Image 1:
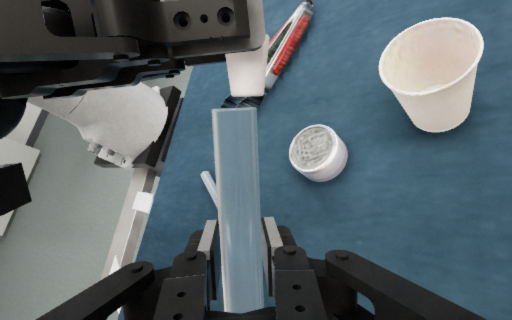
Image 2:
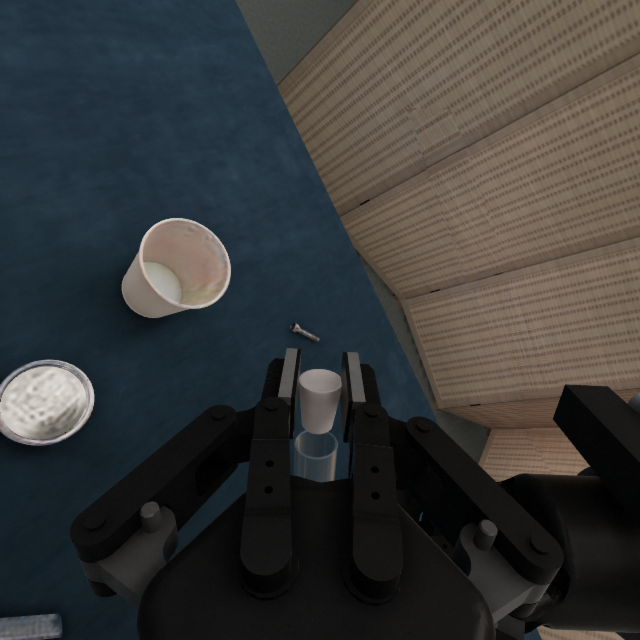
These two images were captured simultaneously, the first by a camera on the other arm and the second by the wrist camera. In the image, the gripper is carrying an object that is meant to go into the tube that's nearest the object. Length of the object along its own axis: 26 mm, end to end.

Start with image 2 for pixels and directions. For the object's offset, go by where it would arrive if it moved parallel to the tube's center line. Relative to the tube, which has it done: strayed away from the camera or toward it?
away
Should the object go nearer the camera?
Yes
